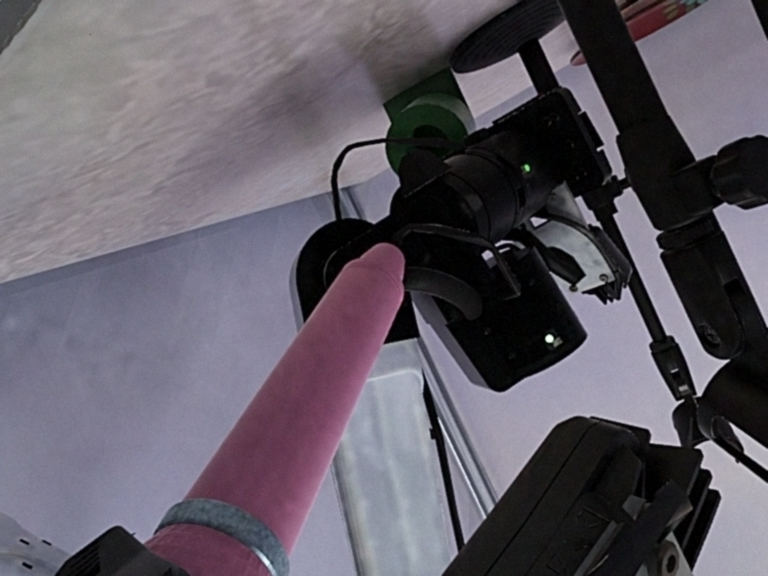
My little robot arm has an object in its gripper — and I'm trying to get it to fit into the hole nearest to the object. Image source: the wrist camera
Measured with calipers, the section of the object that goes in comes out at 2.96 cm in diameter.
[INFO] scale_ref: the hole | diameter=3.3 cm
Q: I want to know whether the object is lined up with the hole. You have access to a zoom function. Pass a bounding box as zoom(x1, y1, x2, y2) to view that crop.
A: zoom(230, 100, 610, 480)
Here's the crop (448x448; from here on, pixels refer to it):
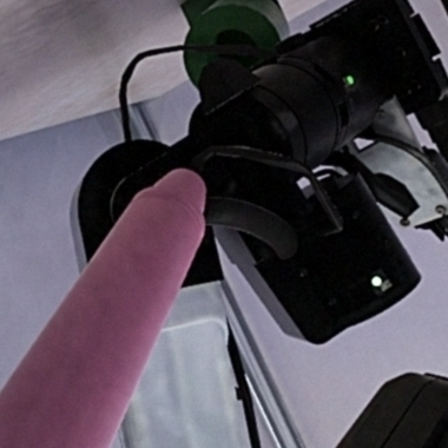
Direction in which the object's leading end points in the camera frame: [0.27, -0.52, 0.82]
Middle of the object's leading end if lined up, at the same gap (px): (156, 161)
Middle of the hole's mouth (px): (232, 55)

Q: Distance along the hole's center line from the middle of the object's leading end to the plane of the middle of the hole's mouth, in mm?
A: Hard to tell from nearly end-on: probably 197 to 249 mm. A look from the side would help.
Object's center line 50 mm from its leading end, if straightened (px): (156, 237)
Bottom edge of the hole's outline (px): (231, 81)

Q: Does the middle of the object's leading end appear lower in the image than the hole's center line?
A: Yes

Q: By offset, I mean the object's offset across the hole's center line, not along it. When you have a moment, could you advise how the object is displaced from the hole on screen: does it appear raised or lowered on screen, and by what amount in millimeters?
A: Lowered, 9 mm
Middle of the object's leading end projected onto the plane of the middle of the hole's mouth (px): (250, 71)
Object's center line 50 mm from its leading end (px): (147, 255)

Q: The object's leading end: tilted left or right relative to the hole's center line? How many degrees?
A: Right, 4°

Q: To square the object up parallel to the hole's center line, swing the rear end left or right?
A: Right
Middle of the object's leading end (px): (185, 186)

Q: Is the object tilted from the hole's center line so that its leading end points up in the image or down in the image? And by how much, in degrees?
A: Up, 9°
